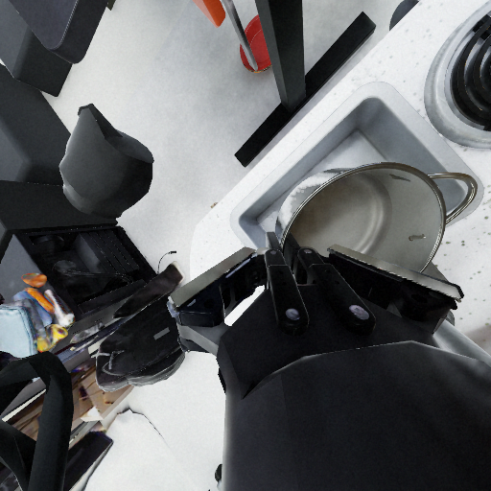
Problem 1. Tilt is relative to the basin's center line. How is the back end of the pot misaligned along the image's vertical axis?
Tilted down

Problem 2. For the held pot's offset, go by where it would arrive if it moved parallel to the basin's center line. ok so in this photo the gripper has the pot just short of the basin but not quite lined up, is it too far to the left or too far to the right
too far to the left

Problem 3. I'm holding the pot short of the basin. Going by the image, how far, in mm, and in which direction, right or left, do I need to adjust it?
10 mm, right

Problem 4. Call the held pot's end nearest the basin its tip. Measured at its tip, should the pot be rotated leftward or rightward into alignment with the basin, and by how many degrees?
Rightward, 20°

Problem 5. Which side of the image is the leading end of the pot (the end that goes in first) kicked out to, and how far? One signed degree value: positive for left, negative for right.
20°

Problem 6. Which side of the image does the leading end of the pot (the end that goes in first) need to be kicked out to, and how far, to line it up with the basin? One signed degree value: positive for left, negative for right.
-20°

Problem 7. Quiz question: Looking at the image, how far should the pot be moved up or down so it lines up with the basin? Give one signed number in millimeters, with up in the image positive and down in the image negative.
+15 mm

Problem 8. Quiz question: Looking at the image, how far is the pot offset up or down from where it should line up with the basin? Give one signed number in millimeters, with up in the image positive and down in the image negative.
-15 mm
